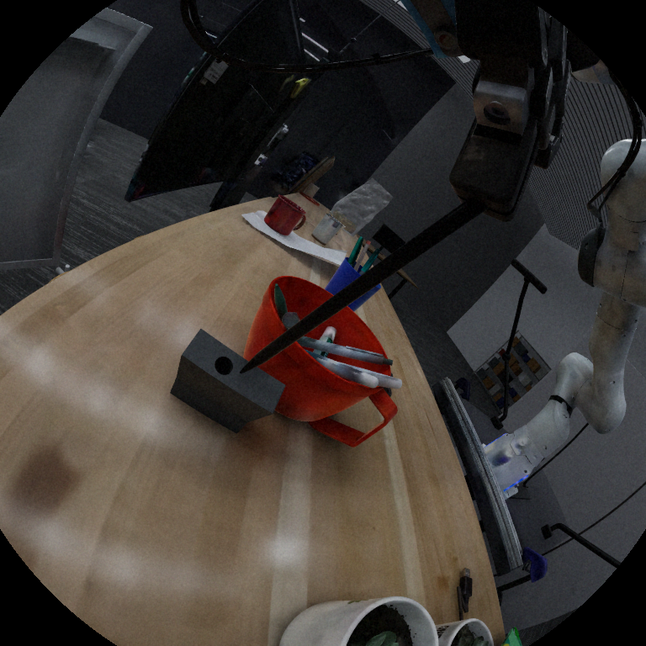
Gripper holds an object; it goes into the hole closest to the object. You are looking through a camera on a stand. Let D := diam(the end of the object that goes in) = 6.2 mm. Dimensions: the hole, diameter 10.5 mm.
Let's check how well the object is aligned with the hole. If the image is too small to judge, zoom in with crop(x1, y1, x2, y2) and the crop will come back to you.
crop(200, 320, 300, 420)
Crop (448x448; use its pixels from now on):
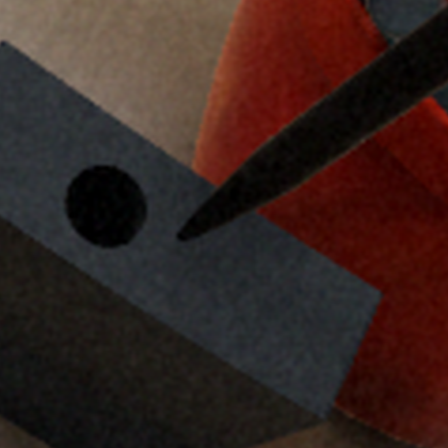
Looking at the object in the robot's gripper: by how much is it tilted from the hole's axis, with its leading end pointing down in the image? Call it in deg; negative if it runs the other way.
+9
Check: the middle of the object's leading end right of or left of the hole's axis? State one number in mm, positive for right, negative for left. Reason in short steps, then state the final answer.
Leading end at x=182, y=236, hole at x=106, y=206
Gap along the axis ≈ 2.4 mm
Pushed straight in, it lands at x=177, y=241
Its miss has a component of 75.5 px right
Scale that way ≈ 7.85 px/mm
Offset = 75.5 / 7.85 = 9.6 mm
Answer: +9.6
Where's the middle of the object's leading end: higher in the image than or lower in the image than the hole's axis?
Lower
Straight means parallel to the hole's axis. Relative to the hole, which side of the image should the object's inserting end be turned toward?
Right
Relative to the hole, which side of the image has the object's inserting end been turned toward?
Left
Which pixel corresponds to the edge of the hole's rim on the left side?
x=65, y=196
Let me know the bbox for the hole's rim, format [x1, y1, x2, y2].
[65, 165, 146, 247]
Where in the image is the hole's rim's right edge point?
x=146, y=215
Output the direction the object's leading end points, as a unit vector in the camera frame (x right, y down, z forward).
[-0.70, 0.48, 0.52]
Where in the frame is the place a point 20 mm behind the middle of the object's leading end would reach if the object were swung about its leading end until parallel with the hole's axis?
x=234, y=186
